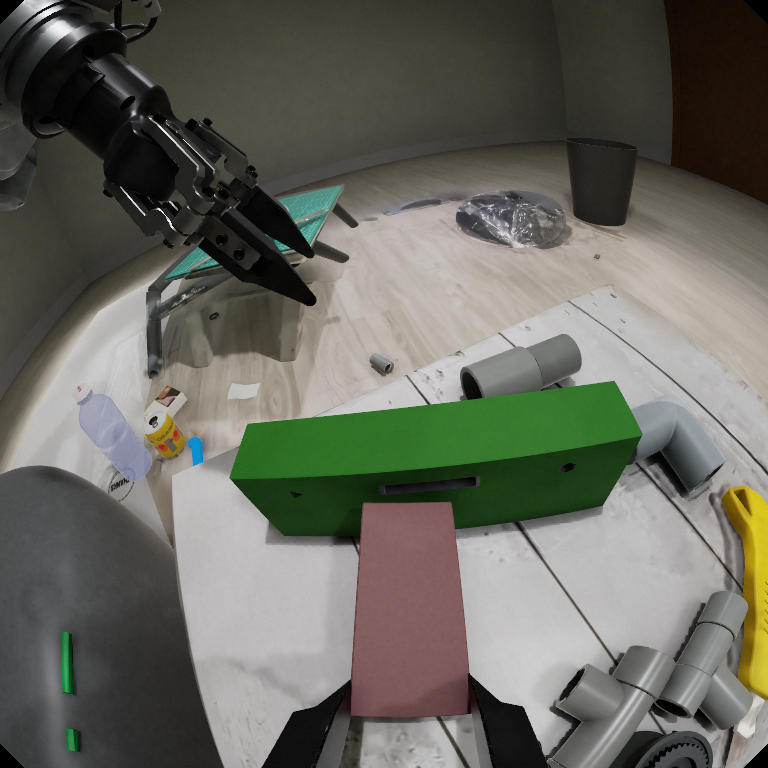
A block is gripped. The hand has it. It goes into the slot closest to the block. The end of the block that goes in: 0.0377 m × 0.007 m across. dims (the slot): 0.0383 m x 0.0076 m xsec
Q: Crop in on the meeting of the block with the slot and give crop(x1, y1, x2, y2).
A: crop(210, 408, 570, 768)
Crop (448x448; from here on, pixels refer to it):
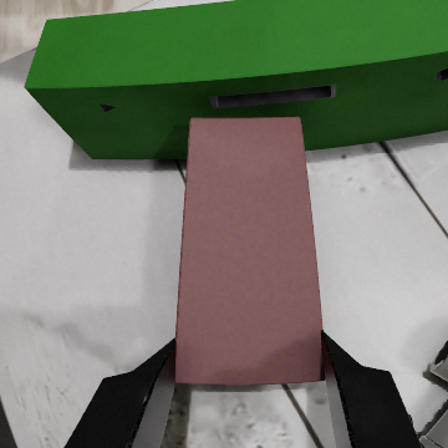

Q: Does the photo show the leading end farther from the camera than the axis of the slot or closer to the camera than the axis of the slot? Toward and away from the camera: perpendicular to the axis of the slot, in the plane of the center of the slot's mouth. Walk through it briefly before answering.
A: Leading end at x=245, y=120, slot at x=272, y=97
Gap along the axis ≈ 5.7 mm
Pushed straight in, it lands at x=245, y=106
Its miss has a component of 7.3 px farther from the camera
Scale that way ≈ 1.49 px/mm
Offset = 7.3 / 1.49 = 4.9 mm
So: Farther

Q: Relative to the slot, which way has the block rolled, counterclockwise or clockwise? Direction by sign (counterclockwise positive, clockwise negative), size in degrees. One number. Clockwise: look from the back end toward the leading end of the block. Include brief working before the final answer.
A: Across its leading end, its midline runs from x=190, y=120 to x=299, y=120
Matched to the slot, that would run from x=191, y=124 to x=299, y=115
So it's rolled about 12° clockwise
So: -12

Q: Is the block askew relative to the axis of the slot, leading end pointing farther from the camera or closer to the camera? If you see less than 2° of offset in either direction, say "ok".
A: Closer

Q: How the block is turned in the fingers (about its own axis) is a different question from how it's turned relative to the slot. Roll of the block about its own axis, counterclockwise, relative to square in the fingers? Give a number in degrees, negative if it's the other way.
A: -7

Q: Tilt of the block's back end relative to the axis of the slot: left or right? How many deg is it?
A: 1° right
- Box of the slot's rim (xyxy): [213, 85, 331, 107]
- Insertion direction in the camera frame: [0.03, -0.69, 0.73]
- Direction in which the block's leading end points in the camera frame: [0.01, -0.74, 0.68]
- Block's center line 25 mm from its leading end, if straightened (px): x=245, y=192
